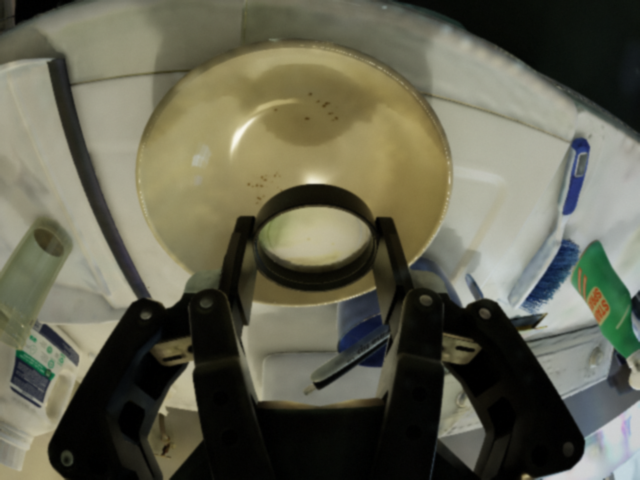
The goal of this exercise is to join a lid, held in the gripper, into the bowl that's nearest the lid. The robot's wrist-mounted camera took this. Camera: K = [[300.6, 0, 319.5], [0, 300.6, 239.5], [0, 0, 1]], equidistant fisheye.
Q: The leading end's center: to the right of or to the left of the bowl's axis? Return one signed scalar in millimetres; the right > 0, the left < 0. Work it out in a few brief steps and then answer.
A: Leading end at [314, 232], bowl at [292, 213]
Gap along the axis ≈ 10.5 mm
Pushed straight in, it lands at [313, 216]
Its miss has a component of 21.4 px to the right
Scale that way ≈ 2.31 px/mm
Offset = 21.4 / 2.31 = 9.3 mm
Final answer: 9.3

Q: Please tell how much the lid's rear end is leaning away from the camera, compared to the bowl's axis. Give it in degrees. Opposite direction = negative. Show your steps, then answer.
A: If it were straight, the lid would be seen about 42° from end-on
It's seen about 44° from end-on
Its rear end leans 44 - 42 = 2° further from the camera, so its leading end points nearer to the camera
Final answer: 2

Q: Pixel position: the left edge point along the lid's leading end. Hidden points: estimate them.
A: [254, 233]

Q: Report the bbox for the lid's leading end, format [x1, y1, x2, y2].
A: [254, 182, 374, 271]

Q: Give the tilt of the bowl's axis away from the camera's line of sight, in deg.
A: 38°

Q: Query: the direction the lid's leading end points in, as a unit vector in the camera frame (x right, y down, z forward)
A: [-0.04, -0.71, 0.71]

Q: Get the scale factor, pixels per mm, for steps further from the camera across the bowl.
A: 1.8

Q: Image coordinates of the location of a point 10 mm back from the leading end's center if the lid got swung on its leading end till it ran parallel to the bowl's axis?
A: [315, 250]

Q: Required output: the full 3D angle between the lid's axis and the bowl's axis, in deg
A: 2°
